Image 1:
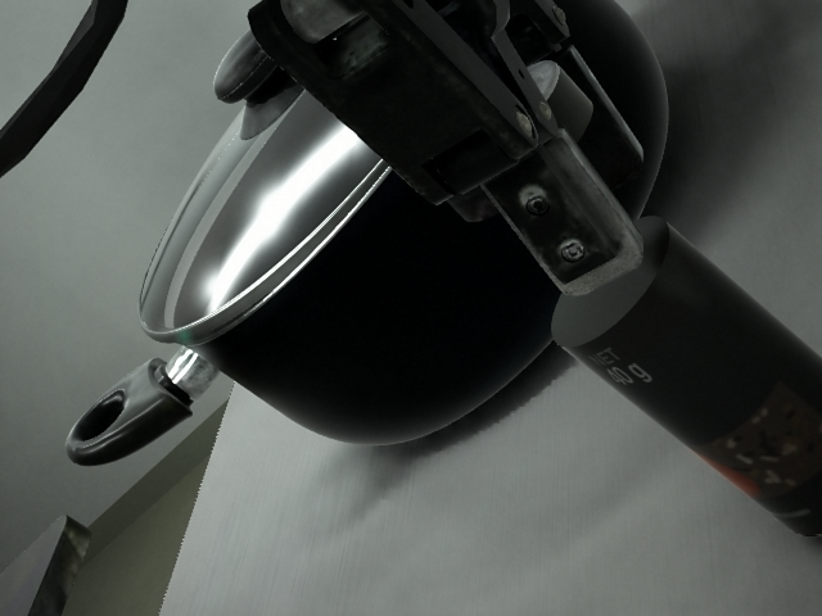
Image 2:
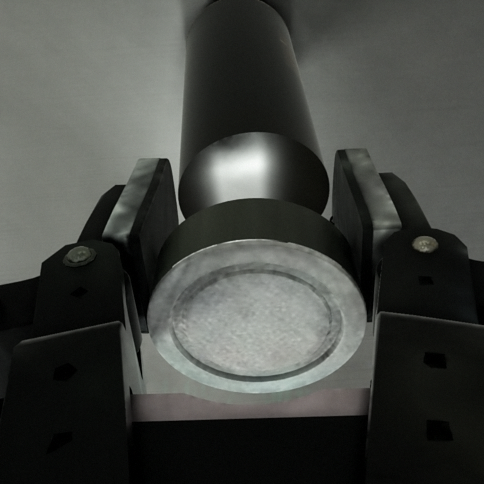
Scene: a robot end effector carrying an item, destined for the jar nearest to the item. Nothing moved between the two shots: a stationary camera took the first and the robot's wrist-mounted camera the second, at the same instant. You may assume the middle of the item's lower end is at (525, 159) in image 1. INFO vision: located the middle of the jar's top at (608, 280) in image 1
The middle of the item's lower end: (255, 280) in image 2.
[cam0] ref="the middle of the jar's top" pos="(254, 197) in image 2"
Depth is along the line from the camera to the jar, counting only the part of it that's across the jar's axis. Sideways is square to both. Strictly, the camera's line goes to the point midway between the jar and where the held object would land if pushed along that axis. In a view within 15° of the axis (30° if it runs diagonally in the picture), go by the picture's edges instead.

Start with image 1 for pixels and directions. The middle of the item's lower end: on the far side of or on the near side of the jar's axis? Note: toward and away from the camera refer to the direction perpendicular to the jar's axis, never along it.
Near side
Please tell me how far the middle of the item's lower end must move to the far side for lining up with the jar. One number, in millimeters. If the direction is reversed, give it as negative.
2.2
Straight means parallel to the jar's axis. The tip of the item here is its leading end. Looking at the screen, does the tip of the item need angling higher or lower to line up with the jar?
Higher
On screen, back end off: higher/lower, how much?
Higher, 6.3°
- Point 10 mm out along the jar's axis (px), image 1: (579, 256)
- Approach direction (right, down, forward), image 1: [0.75, 0.58, 0.32]
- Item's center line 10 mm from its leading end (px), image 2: (256, 317)
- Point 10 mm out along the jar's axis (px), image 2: (256, 222)
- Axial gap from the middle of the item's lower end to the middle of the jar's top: 37.6 mm
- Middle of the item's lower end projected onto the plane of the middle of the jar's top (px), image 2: (245, 169)
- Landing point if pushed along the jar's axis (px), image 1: (636, 253)
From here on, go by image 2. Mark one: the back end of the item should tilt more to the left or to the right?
right
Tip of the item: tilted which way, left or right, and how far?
3.2° to the right
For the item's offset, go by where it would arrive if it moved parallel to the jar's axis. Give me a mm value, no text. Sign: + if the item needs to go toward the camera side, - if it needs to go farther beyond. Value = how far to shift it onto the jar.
-9.6
